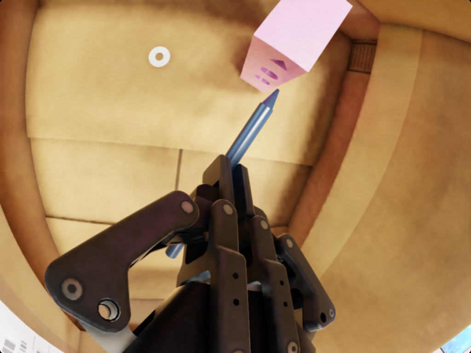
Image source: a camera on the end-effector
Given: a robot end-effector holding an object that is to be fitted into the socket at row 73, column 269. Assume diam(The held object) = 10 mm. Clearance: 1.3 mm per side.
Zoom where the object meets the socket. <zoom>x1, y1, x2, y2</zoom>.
<zoom>230, 50, 330, 150</zoom>
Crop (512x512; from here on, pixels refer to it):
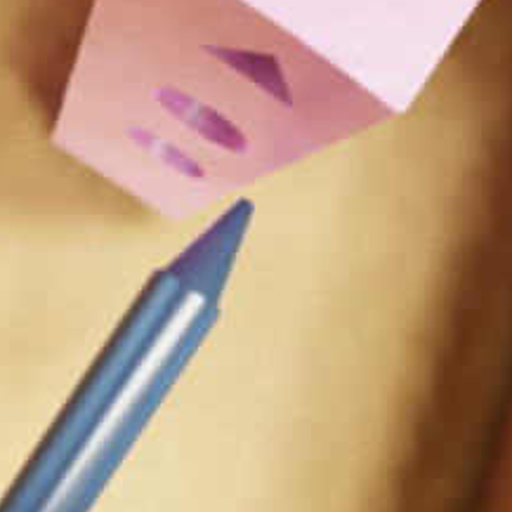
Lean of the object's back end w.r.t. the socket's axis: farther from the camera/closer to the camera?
Closer
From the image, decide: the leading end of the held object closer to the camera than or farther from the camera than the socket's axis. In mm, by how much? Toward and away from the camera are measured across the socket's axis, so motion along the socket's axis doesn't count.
Farther, 12 mm
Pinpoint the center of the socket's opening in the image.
(202, 120)
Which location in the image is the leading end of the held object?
(248, 201)
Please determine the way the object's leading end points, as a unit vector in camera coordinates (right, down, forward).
[0.55, -0.82, -0.17]
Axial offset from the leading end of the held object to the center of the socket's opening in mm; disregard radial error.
2 mm
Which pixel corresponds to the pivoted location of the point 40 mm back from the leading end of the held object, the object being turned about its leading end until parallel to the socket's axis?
(72, 463)
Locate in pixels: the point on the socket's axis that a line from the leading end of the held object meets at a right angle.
(190, 136)
